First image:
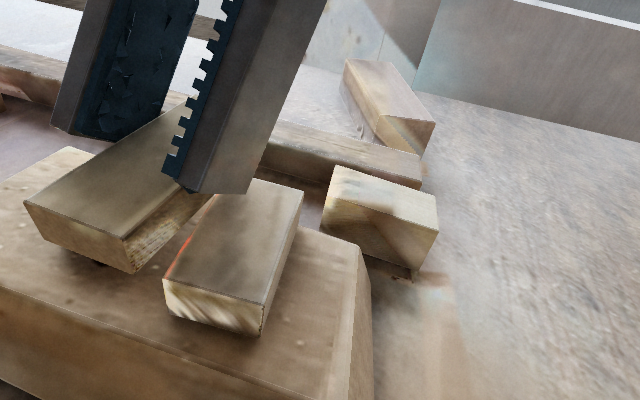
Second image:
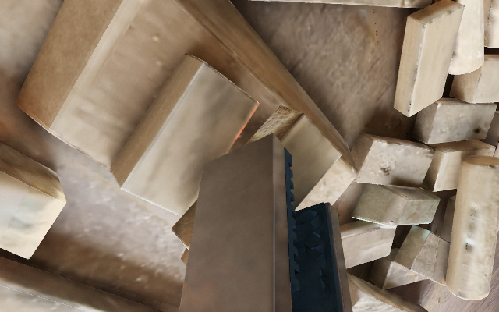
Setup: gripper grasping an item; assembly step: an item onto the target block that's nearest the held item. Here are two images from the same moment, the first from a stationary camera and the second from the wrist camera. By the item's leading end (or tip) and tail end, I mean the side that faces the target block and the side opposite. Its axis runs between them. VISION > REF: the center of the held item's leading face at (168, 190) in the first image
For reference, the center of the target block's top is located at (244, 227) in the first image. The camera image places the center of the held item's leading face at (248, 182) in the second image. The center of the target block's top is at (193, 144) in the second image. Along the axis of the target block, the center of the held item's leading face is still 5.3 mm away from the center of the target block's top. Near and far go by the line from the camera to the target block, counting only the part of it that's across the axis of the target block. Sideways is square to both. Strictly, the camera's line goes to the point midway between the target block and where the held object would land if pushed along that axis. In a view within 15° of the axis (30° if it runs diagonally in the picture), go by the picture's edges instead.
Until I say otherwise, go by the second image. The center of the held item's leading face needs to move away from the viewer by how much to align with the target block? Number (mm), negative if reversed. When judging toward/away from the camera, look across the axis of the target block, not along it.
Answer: -21.2
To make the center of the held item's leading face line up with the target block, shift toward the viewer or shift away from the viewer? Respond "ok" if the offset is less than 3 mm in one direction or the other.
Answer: toward
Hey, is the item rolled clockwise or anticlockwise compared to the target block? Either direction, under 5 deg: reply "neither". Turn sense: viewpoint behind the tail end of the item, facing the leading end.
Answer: clockwise
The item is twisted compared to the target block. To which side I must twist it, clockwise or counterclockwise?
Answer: Counterclockwise
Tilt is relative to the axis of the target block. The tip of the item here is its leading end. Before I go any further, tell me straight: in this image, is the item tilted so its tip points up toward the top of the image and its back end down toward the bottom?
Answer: No
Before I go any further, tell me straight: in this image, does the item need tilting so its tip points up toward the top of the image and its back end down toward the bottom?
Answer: Yes
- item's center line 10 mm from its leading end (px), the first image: (163, 160)
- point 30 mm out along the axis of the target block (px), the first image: (249, 129)
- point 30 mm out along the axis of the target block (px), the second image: (239, 186)
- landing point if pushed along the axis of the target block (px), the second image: (240, 176)
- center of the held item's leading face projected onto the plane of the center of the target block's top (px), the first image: (170, 205)
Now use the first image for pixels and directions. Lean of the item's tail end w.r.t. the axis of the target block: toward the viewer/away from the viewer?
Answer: toward
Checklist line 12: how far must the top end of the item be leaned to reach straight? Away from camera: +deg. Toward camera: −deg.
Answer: 4°
